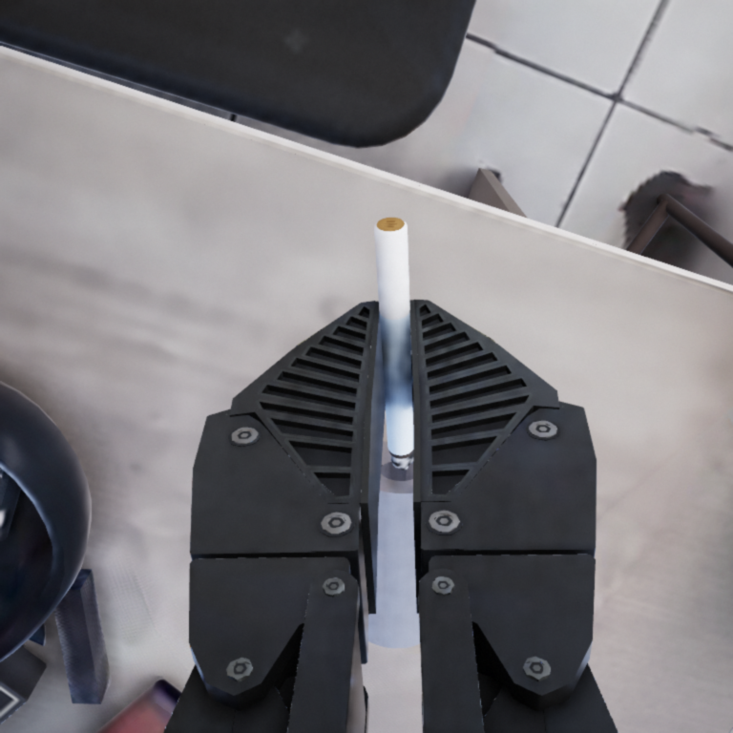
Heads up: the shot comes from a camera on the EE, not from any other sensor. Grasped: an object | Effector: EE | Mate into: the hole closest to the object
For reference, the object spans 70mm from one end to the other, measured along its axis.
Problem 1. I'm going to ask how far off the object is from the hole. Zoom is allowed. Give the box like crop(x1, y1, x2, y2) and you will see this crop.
crop(300, 360, 500, 560)
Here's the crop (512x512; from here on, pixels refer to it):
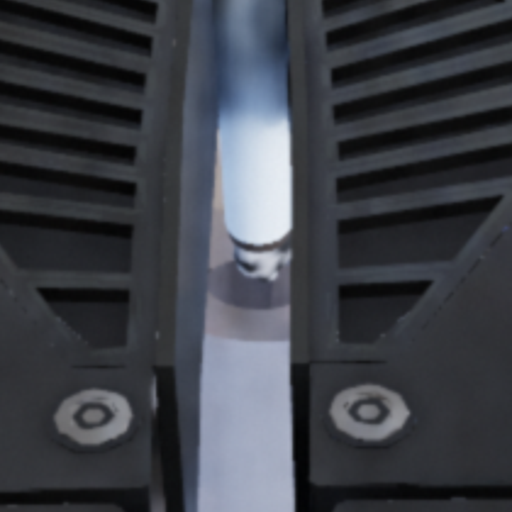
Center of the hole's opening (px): [257, 282]
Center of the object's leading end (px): [261, 270]
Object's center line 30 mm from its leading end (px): [250, 43]
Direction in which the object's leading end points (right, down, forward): [0.06, 0.77, 0.64]
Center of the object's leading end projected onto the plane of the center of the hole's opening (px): [260, 292]
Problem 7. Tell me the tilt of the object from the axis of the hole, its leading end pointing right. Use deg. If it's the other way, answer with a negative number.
3.4
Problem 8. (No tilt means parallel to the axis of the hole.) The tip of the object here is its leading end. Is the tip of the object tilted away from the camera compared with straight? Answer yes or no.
yes
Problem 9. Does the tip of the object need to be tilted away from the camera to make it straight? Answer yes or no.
no
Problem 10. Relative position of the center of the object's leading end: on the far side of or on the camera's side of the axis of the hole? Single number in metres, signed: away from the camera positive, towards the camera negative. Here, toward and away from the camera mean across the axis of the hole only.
-0.0020
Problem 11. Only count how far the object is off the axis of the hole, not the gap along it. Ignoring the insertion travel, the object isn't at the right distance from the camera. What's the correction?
Move it farther from the camera.
